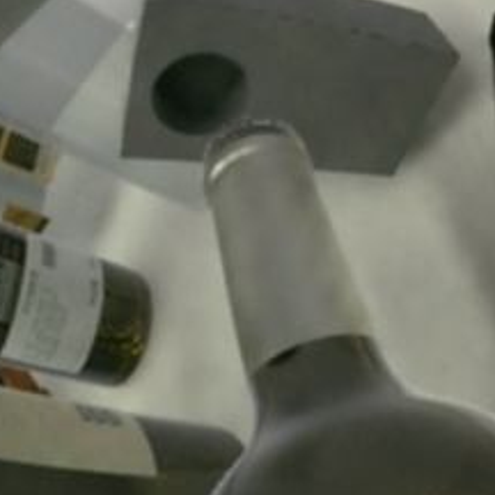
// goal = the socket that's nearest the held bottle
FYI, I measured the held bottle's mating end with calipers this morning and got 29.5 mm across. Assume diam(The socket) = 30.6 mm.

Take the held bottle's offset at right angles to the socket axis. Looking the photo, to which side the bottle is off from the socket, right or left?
Right
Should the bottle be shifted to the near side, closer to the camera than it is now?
Yes
